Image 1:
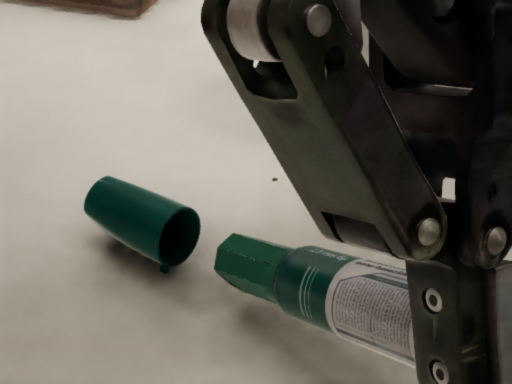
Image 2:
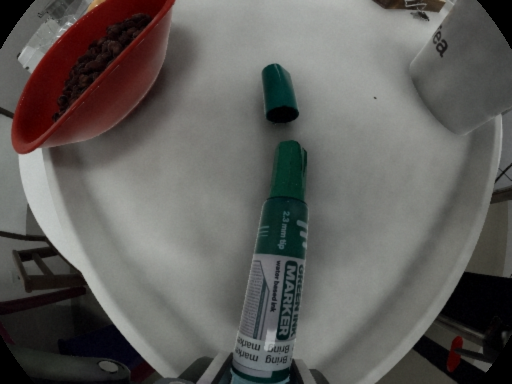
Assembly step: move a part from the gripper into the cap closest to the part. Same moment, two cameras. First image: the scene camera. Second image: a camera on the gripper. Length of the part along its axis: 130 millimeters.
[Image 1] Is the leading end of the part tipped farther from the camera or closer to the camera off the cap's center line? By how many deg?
farther, 18°
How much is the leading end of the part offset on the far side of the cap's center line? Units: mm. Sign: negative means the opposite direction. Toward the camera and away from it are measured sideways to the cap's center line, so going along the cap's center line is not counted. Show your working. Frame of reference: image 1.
Image 1: leading end at (236, 259), cap at (178, 237)
Image 2: leading end at (291, 150), cap at (282, 115)
Let g be the gap along the axis, d the offset away from image 1's camera, and s the offset downward in image 1
s ≈ -1.4 mm
In image 1 it looks 17.2 mm out along the axis: 0.79 g + 0.61 d = 17.2
In image 2 it looks 2.5 mm across the axis (right is positive): 0.73 d - 0.68 s = 2.5
Solving: g = 20.1 mm, d = 2.1 mm
Answer: 2.1
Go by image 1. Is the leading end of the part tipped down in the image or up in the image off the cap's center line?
down
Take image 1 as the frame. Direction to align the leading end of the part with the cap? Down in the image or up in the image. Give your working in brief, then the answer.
Leading end at (236, 259), cap at (178, 237)
Gap along the axis ≈ 20.1 mm
Pushed straight in, it lands at (185, 234)
Its miss has a component of 4.9 px up in the image
Scale that way ≈ 3.49 px/mm
Offset = 4.9 / 3.49 = 1.4 mm
Answer: down
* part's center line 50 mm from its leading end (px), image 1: (354, 298)
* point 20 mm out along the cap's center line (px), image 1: (230, 262)
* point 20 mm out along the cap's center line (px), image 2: (286, 150)
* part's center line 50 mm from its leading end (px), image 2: (279, 255)
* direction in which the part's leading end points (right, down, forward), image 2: [0.16, -0.91, 0.39]
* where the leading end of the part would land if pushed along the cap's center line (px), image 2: (286, 115)
